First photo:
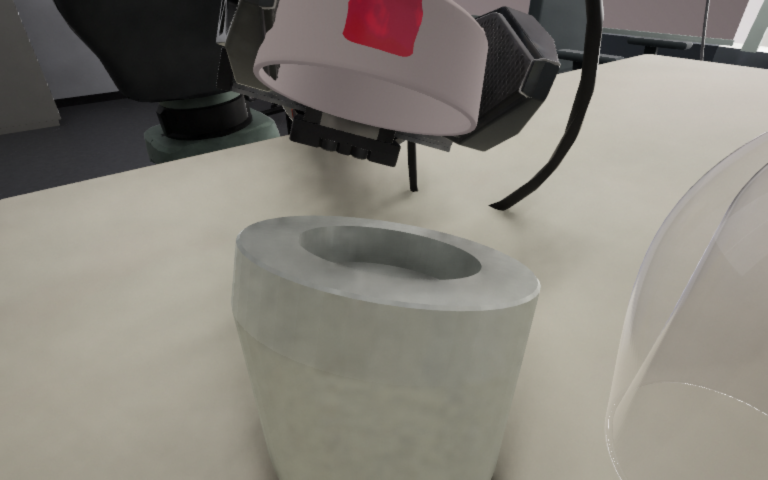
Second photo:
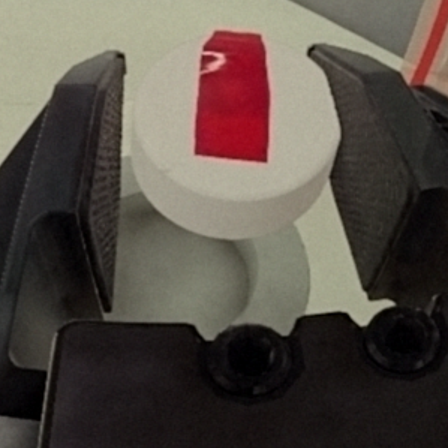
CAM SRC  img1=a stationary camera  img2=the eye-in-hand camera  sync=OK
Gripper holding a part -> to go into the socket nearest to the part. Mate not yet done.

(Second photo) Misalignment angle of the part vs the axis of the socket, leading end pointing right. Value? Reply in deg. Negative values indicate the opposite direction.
4
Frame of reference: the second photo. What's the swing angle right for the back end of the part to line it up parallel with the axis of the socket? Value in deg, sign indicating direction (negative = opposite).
4
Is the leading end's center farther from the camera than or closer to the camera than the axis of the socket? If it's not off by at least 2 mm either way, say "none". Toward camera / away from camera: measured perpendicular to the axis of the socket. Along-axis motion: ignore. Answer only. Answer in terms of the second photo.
Farther
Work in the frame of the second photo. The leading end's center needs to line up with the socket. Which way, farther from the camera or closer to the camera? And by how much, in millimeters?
Closer, 13.0 mm
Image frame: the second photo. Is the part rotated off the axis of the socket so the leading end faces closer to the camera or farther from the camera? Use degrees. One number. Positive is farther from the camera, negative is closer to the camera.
8
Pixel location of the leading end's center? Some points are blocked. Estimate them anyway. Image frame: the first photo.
[366, 106]
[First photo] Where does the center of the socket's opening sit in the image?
[389, 248]
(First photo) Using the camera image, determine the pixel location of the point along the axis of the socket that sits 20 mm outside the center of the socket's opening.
[404, 159]
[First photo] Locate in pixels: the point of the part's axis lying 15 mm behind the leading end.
[384, 22]
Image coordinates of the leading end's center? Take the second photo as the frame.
[232, 147]
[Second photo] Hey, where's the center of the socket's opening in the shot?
[168, 261]
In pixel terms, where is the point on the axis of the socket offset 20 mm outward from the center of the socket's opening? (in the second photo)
[175, 215]
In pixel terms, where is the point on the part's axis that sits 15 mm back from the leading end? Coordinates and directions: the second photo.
[239, 101]
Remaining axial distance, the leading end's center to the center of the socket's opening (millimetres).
28.8 mm
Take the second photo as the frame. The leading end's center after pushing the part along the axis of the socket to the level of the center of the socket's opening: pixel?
[212, 222]
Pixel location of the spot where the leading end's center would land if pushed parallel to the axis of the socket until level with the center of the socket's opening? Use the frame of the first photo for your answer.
[345, 256]
